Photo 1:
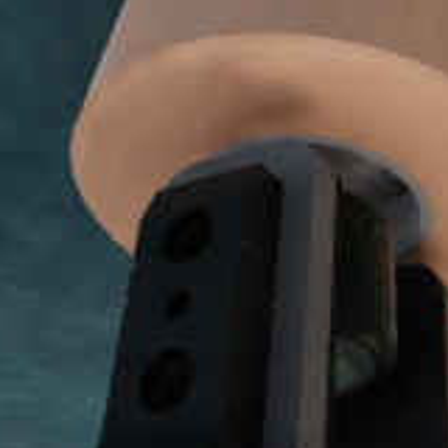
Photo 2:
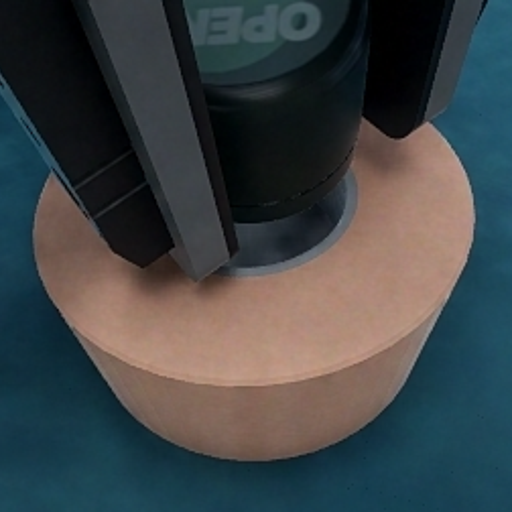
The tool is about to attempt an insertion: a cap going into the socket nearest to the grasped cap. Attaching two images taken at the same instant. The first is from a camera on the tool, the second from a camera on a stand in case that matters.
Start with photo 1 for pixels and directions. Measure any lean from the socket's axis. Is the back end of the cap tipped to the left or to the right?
right
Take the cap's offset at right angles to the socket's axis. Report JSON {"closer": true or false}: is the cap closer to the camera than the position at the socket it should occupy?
{"closer": true}
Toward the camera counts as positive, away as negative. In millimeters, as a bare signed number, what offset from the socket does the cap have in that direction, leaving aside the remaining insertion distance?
1.7
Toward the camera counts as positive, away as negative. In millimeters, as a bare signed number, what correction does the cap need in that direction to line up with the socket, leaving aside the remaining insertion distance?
-1.7
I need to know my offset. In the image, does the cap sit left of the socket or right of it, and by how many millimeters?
Left of it, 3.2 mm
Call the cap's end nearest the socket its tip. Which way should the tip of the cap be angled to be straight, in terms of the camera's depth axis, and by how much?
Away from the camera, 3.1°
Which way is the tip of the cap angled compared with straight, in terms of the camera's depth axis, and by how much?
Toward the camera, 3.1°
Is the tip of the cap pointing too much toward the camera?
Yes
